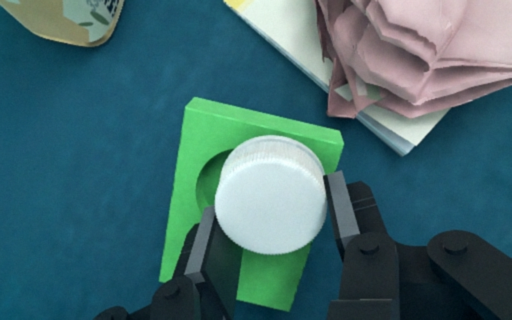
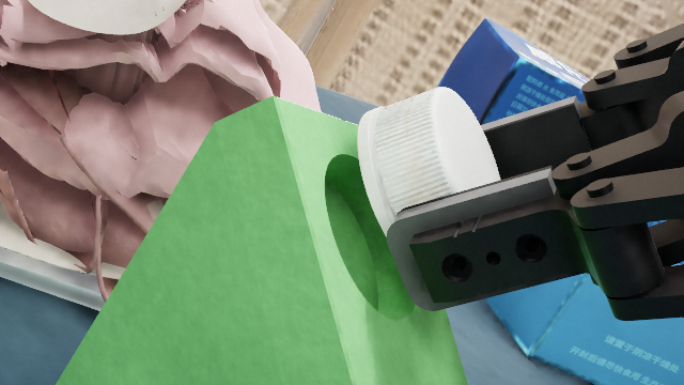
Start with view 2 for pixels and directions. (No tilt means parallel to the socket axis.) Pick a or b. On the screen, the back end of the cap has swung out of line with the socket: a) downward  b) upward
a
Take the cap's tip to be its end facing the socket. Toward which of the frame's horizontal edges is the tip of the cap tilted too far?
Toward the top edge
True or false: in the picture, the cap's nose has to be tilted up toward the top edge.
False
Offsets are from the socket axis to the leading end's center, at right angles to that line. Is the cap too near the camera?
No
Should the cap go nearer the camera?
Yes
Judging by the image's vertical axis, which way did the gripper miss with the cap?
Up
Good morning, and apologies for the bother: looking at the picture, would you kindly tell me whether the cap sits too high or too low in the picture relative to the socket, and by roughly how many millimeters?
Too high, by 7.6 mm
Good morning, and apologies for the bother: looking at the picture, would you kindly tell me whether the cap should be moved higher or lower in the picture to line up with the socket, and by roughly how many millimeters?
Lower, by 7.6 mm
